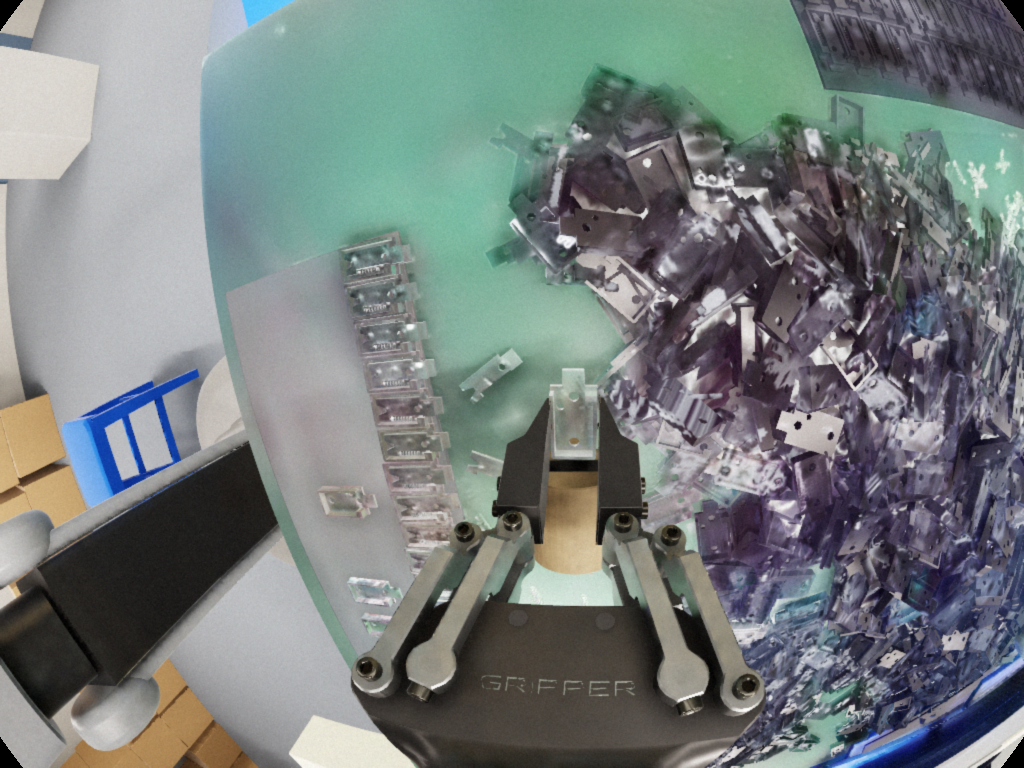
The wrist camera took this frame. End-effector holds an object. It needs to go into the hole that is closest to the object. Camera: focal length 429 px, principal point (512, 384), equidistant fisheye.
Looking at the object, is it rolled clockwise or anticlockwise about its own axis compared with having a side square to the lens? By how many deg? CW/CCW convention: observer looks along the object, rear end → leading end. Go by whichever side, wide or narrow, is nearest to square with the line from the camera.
3 degrees clockwise
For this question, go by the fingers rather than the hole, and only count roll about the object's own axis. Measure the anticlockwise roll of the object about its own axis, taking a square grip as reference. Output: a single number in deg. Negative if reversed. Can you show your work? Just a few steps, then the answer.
Across its leading end, its midline runs from (551, 454) to (596, 455)
Square in the fingers, that would run from (551, 455) to (596, 455)
So it's rolled about 2° clockwise
=> -2
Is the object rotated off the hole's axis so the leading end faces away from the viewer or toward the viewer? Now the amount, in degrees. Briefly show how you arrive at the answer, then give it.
Leading end at (574, 455)
30 mm back along its center line: (573, 390)
If it were straight, that would be at (571, 385)
The difference has a component of 3.4 px toward the viewer
At about 0.64 px/mm, that's 3.4 / 0.64 = 5.3 mm
Its rear end leans asin(5.3 / 30) = 10° that way, so its leading end points away from the viewer
=> 10 degrees away
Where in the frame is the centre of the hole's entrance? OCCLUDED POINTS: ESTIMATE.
(574, 465)
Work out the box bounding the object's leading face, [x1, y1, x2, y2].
[551, 450, 596, 459]
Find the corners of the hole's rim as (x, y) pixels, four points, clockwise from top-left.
(549, 460), (601, 460), (601, 470), (547, 471)
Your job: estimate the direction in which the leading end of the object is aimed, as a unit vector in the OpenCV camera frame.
[0.08, 0.91, 0.41]
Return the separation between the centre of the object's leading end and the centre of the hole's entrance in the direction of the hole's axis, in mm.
4.5
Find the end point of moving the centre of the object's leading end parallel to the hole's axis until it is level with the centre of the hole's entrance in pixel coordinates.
(574, 465)
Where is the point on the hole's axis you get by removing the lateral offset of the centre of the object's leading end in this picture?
(574, 455)
